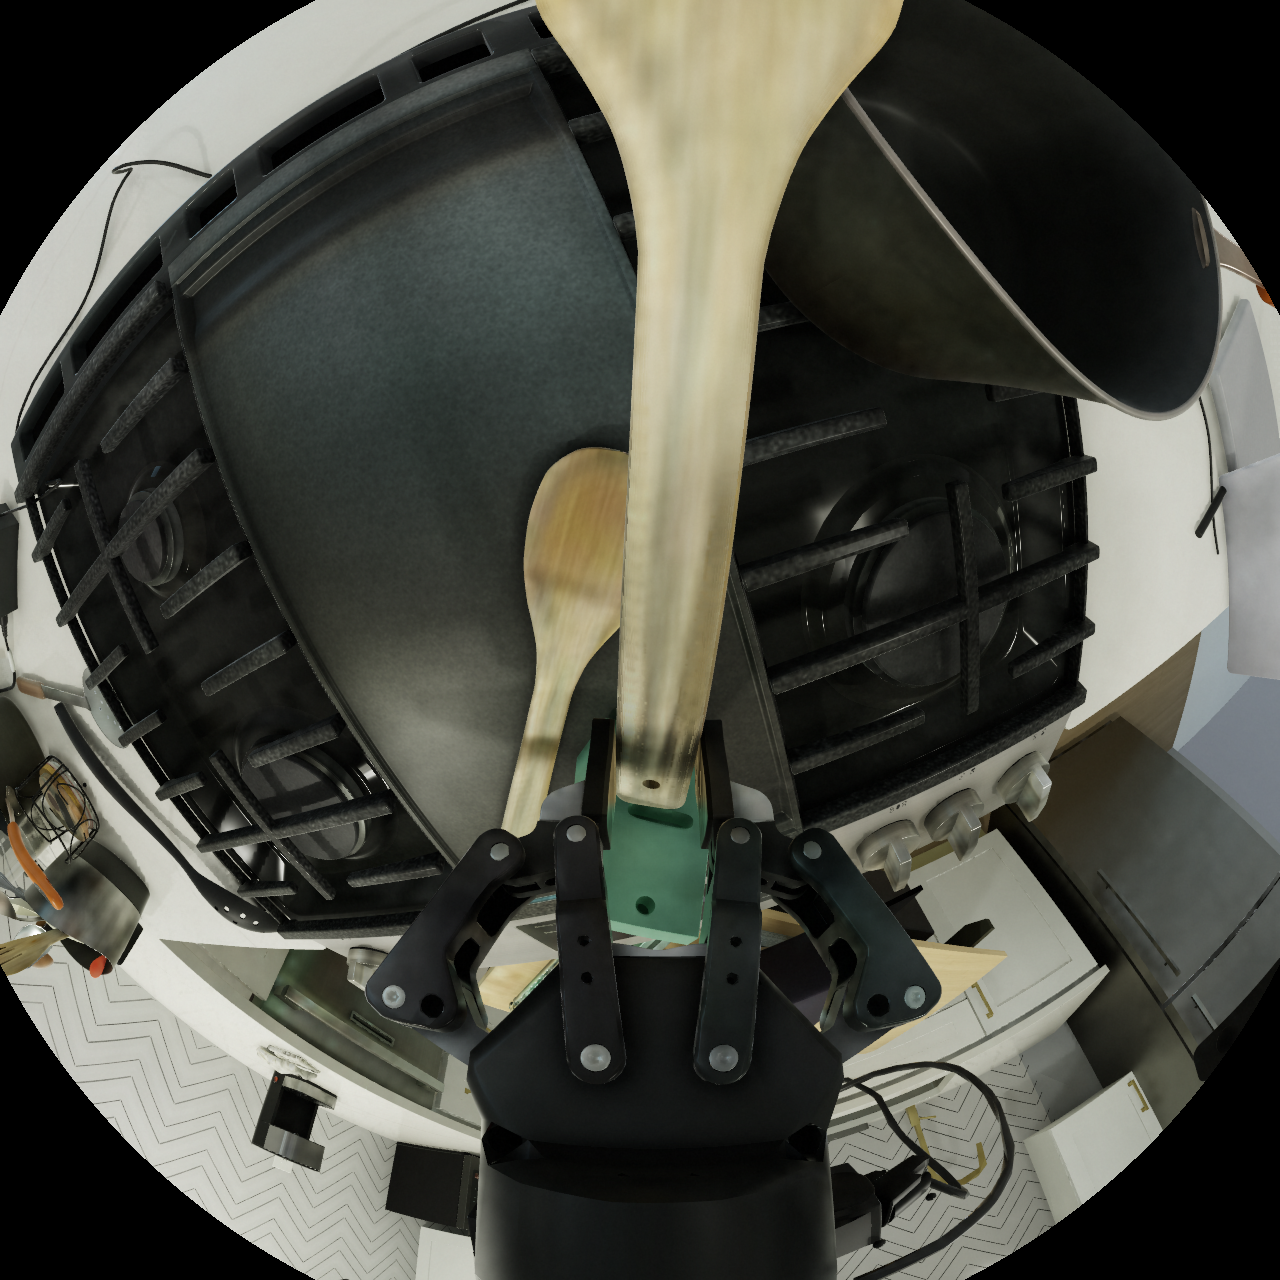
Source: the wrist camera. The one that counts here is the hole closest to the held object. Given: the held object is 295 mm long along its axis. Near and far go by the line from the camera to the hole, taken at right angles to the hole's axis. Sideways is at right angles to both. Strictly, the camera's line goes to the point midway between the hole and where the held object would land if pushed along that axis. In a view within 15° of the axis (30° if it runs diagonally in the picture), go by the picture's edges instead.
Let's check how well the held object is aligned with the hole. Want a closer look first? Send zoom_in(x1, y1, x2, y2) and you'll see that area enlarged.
zoom_in(560, 680, 790, 910)
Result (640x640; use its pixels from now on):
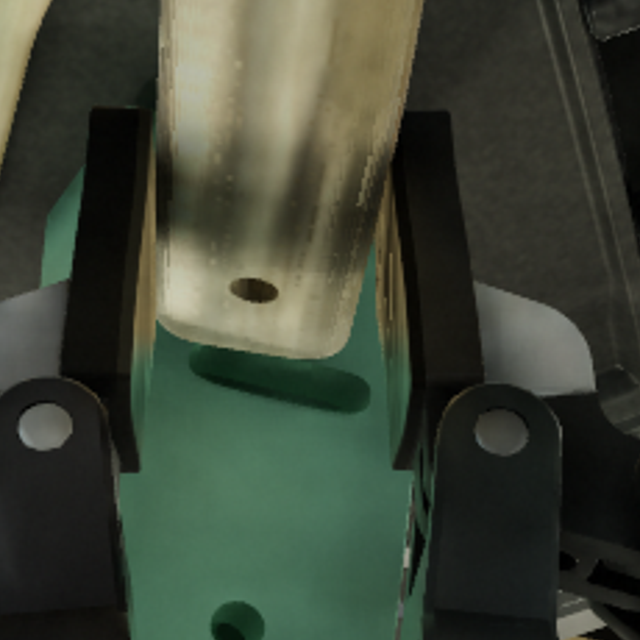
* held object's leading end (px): (250, 333)
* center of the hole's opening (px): (280, 378)
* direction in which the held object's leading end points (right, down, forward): [-0.02, 0.68, 0.73]
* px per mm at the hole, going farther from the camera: 5.9
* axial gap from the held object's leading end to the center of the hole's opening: 12.2 mm
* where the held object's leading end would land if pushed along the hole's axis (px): (231, 370)
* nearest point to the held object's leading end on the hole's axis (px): (301, 341)
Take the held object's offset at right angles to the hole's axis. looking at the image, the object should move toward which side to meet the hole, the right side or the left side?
the right side
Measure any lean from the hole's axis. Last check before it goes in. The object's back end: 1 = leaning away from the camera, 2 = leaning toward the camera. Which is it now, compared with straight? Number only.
2
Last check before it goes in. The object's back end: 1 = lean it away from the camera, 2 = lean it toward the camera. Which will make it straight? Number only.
1
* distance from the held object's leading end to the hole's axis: 7.4 mm
